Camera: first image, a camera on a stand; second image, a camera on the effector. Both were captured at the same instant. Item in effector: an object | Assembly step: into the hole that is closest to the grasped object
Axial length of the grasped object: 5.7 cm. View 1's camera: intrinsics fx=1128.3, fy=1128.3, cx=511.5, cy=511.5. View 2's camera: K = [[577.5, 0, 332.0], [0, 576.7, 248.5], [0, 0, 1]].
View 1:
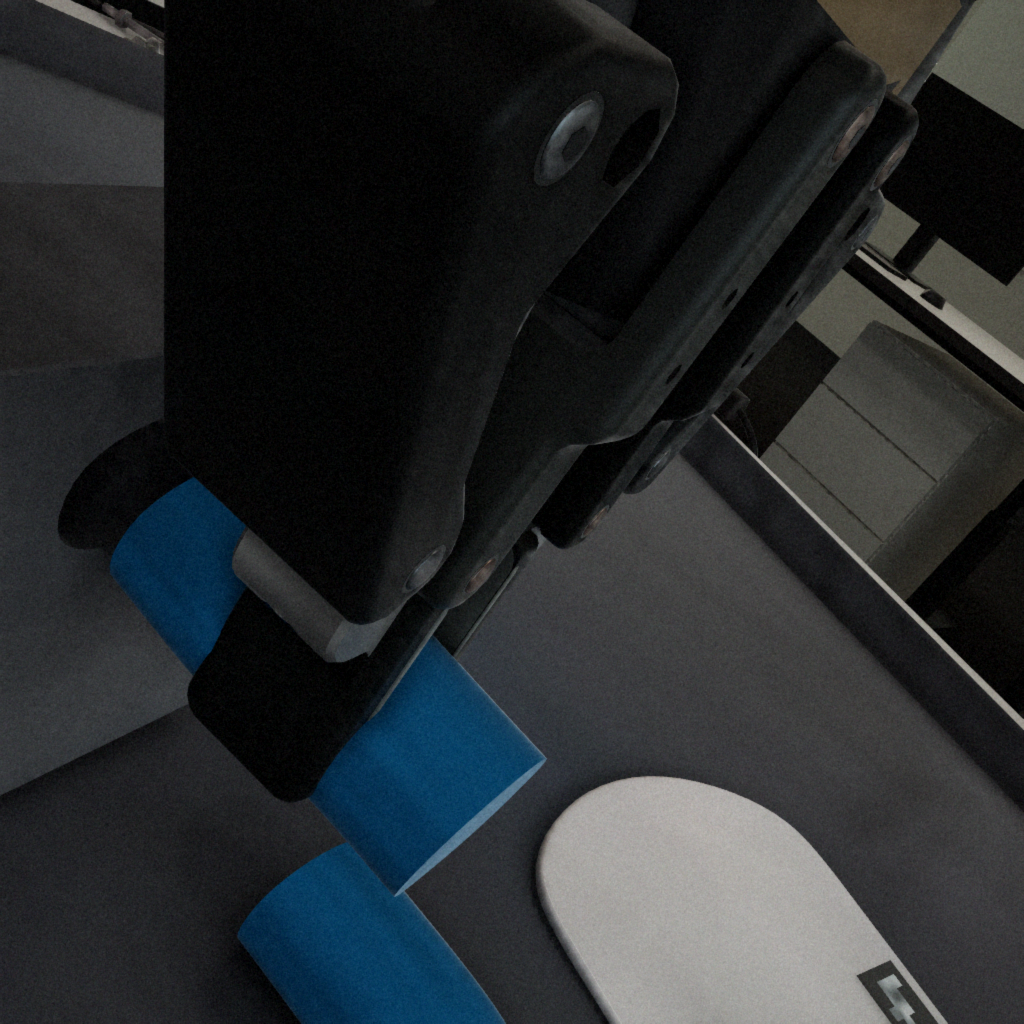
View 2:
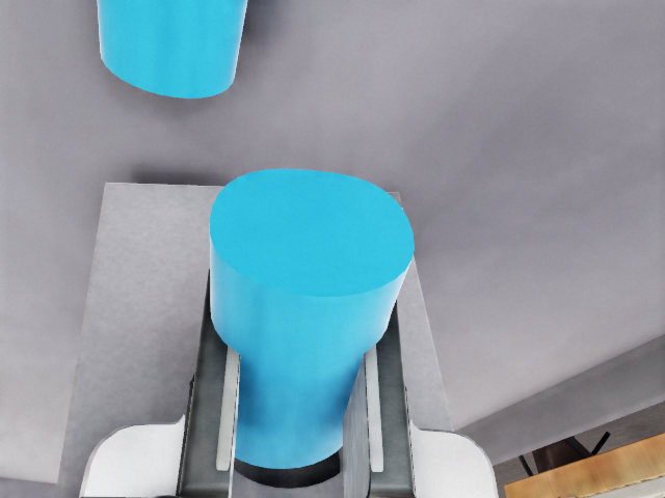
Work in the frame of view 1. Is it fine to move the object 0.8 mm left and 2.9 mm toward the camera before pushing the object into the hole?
No. Swing the object's rear end 4 degrees right and 3 degrees toward the camera, pivoting on its leading end. Then make that move, and guide it straight in.
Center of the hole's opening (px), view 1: [155, 479]
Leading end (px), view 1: [203, 519]
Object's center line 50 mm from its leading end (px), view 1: [433, 786]
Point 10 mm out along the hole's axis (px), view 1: [201, 525]
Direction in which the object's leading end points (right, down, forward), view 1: [-0.67, -0.71, 0.22]
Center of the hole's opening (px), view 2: [290, 429]
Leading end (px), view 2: [282, 411]
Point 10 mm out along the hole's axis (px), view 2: [296, 413]
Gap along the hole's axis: 8.1 mm
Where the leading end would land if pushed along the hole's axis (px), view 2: [278, 424]
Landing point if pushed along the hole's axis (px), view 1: [166, 482]
